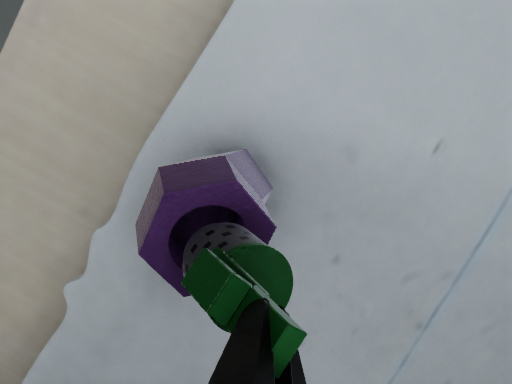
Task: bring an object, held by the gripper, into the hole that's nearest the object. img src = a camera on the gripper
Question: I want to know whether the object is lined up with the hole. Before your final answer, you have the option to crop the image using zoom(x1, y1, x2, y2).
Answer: zoom(100, 94, 390, 384)
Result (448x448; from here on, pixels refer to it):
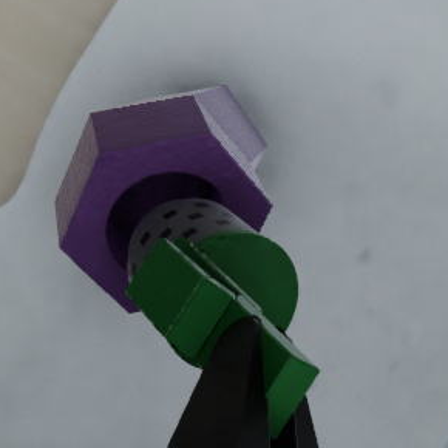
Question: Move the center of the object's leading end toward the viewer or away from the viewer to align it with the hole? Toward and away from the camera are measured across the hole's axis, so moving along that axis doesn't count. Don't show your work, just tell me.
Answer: toward
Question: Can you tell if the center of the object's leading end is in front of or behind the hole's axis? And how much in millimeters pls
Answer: 2.0 mm behind
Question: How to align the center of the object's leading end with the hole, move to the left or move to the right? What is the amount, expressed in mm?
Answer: 0.4 mm left
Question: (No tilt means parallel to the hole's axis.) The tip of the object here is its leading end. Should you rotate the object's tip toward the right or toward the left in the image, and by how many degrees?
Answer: Toward the right, 13°
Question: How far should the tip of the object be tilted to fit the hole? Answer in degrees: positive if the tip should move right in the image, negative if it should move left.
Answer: +13°
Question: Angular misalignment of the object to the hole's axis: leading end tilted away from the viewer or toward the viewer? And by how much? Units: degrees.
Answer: 7 degrees away
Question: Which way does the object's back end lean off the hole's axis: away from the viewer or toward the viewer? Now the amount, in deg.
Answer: 7 degrees toward
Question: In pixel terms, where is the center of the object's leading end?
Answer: (177, 248)
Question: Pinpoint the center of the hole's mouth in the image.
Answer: (168, 228)
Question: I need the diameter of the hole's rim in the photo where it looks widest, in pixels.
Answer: 126
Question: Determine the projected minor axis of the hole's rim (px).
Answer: 107
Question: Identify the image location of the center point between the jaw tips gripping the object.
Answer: (258, 310)
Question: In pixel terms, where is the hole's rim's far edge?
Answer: (184, 277)
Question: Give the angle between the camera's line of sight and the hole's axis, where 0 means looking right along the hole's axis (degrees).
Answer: 32
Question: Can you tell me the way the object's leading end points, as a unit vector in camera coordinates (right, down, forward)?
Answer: [-0.40, -0.25, 0.88]
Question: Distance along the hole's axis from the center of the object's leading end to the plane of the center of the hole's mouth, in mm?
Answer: 4.8 mm
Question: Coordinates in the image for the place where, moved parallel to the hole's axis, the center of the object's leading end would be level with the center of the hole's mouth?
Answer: (173, 235)
